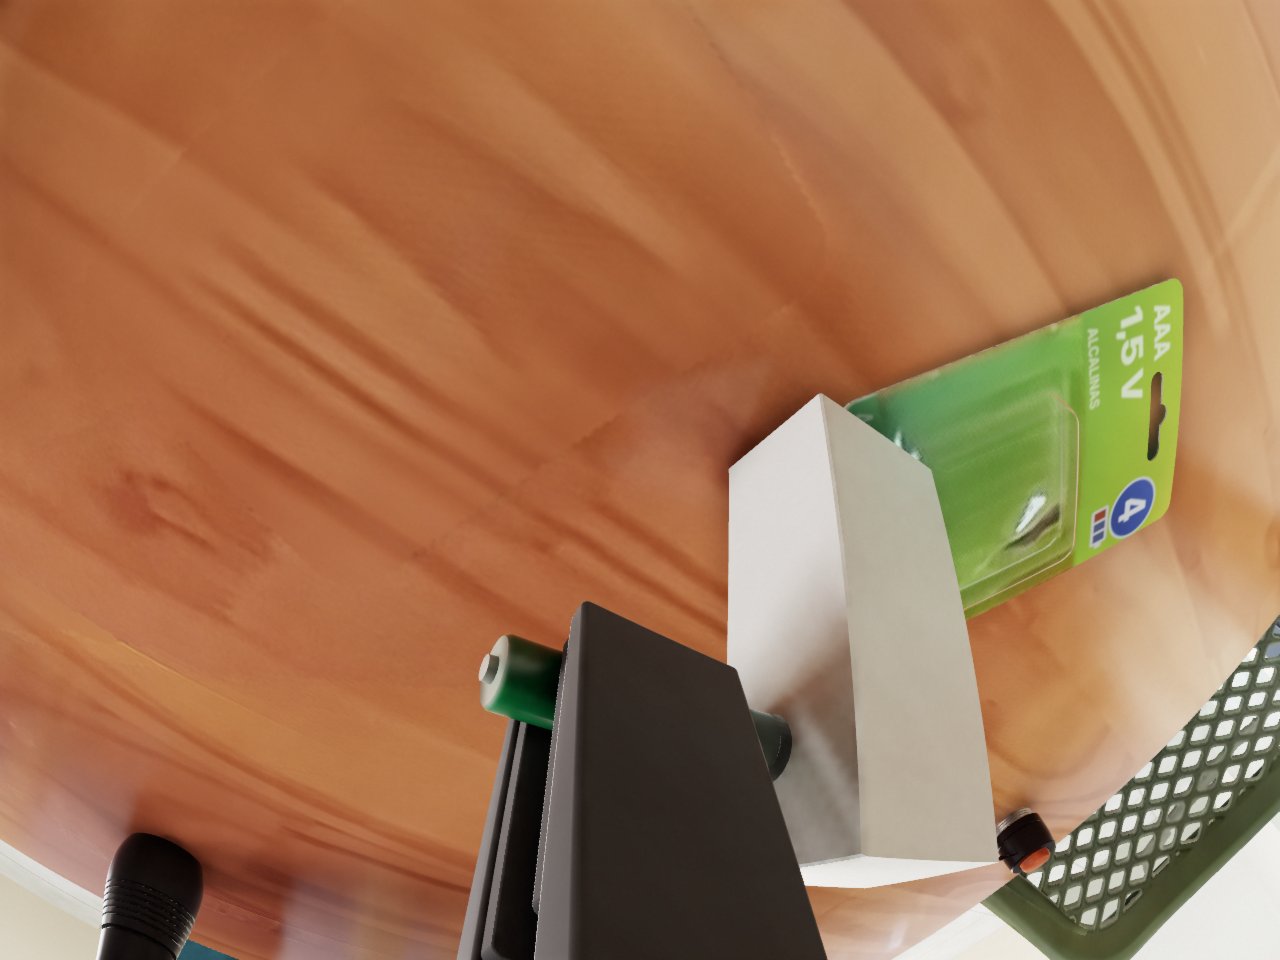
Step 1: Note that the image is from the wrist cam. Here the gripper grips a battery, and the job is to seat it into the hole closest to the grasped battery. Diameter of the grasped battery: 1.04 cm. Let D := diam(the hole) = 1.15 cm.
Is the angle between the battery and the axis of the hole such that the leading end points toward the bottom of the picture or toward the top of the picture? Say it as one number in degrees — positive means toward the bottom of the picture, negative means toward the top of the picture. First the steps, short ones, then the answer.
Leading end at (760, 746)
30 mm back along its center line: (586, 699)
If it were straight, that would be at (589, 696)
The difference has a component of 4.3 px toward the bottom of the picture
At about 7.46 px/mm, that's 4.3 / 7.46 = 0.6 mm
Its tail end leans asin(0.6 / 30) = 1° that way, so its leading end points toward the top of the picture
=> -1
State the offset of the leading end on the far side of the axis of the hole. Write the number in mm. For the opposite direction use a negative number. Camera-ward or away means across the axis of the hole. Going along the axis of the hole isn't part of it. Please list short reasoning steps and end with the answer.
Leading end at (760, 746), hole at (765, 750)
Gap along the axis ≈ 0.6 mm
Pushed straight in, it lands at (762, 746)
Its miss has a component of 3.4 px further from the camera
Scale that way ≈ 4.17 px/mm
Offset = 3.4 / 4.17 = 0.8 mm
=> +0.8
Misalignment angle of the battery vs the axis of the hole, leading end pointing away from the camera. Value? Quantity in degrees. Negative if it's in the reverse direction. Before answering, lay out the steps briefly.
Leading end at (760, 746)
30 mm back along its center line: (586, 699)
If it were straight, that would be at (589, 696)
The difference has a component of 2.2 px further from the camera
At about 3.16 px/mm, that's 2.2 / 3.16 = 0.7 mm
Its tail end leans asin(0.7 / 30) = 1° that way, so its leading end points nearer to the camera
=> -1
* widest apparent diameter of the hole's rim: 74 px
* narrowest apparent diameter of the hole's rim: 48 px
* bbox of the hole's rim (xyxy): [740, 714, 792, 786]
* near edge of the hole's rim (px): (790, 756)
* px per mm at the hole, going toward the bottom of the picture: 6.4
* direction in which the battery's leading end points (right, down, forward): [0.85, 0.39, 0.35]
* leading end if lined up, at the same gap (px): (762, 749)
